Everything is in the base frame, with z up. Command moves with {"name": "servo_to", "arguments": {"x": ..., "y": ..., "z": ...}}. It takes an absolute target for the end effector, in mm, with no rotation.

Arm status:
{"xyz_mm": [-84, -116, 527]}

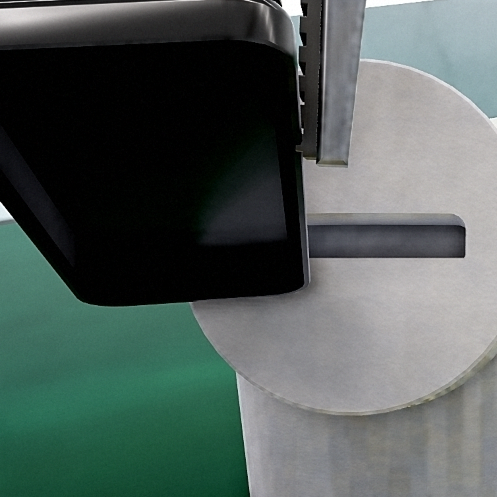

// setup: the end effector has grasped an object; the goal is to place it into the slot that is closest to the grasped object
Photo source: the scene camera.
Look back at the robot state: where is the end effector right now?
[-84, -116, 527]
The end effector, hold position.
{"name": "servo_to", "arguments": {"x": -84, "y": -116, "z": 527}}
